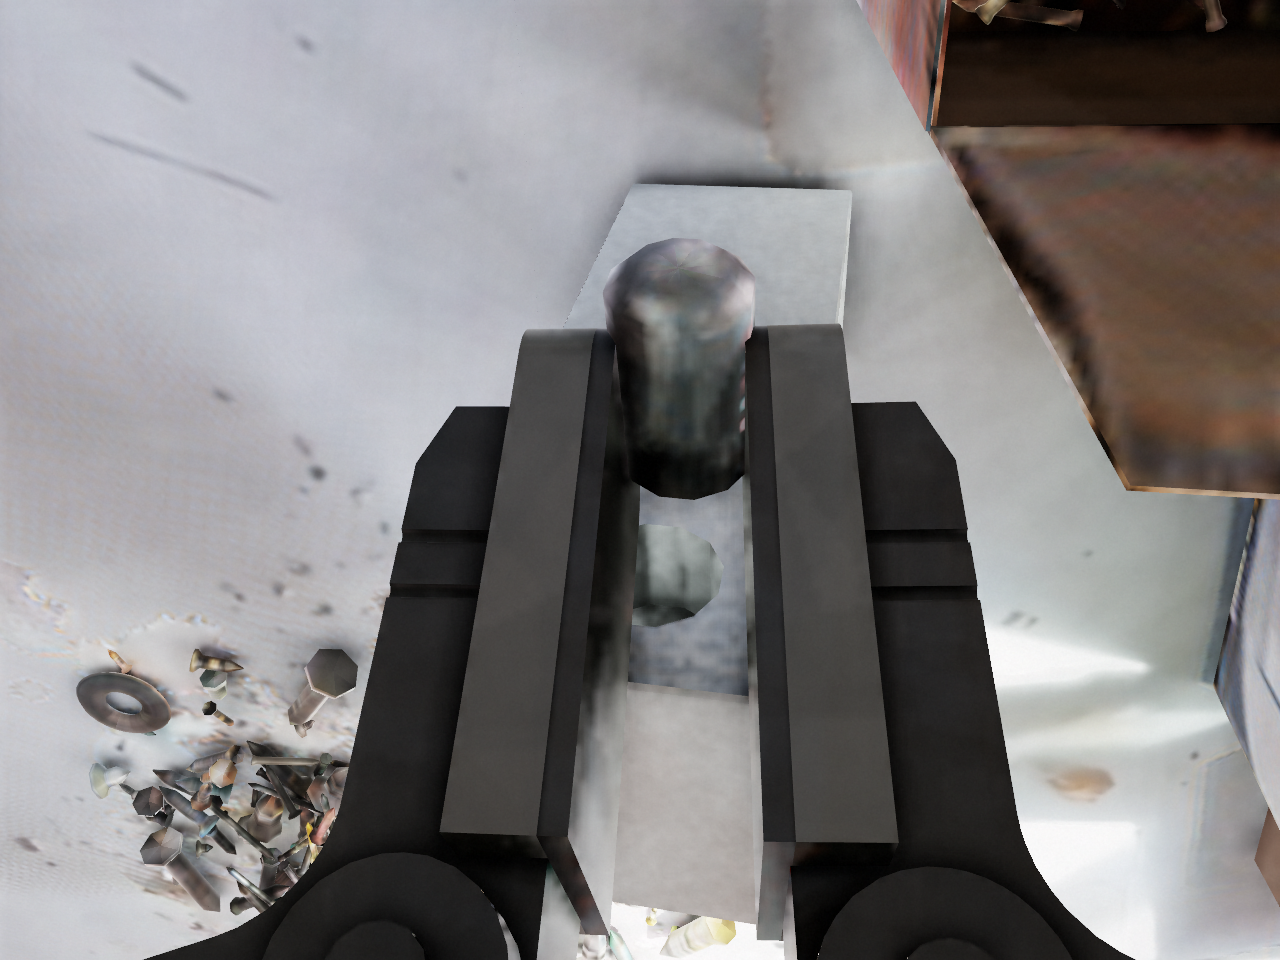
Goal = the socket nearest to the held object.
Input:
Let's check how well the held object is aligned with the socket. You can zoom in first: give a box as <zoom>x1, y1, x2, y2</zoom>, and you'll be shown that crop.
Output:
<zoom>410, 210, 970, 770</zoom>
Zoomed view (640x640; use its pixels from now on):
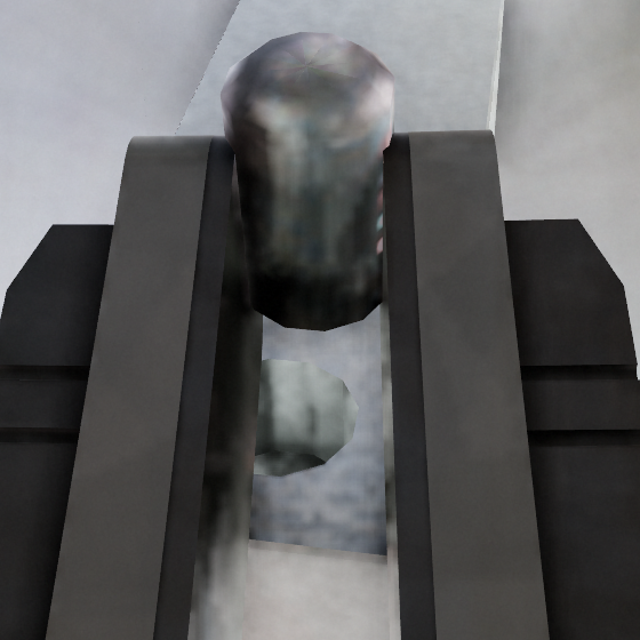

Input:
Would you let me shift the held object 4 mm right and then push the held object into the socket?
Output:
No. That move goes the wrong way. Swing the held object's tail end 7° away from the camera, pivoting on its leading end. Move the held object 4 mm left. Then slide it straight in.
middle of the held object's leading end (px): (317, 276)
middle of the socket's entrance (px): (274, 414)
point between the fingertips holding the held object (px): (314, 307)
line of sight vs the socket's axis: 46°
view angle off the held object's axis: 45°
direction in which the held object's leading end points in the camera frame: [0.07, 0.69, 0.72]

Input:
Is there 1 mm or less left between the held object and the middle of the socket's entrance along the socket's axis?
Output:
no
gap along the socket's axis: 13 mm
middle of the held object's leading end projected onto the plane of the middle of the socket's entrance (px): (321, 412)
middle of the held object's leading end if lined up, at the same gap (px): (264, 278)
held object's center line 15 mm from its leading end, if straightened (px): (310, 79)
